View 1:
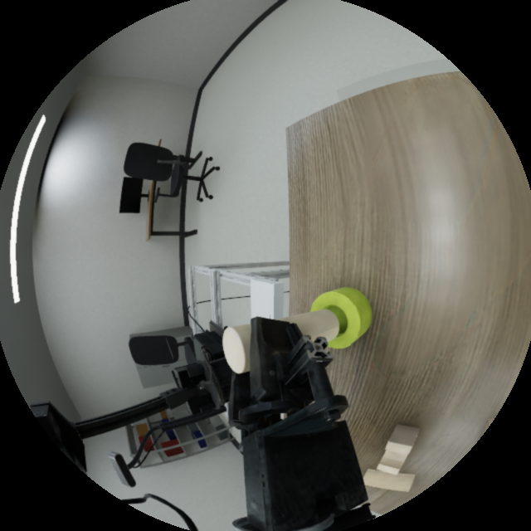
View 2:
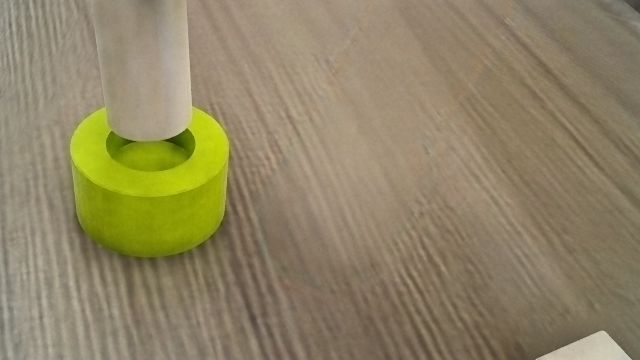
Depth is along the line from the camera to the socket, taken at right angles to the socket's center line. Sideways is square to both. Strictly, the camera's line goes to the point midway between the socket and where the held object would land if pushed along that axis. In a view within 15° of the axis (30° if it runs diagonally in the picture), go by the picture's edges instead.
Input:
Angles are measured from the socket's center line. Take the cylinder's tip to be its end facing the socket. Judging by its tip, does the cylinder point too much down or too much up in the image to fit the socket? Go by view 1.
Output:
down
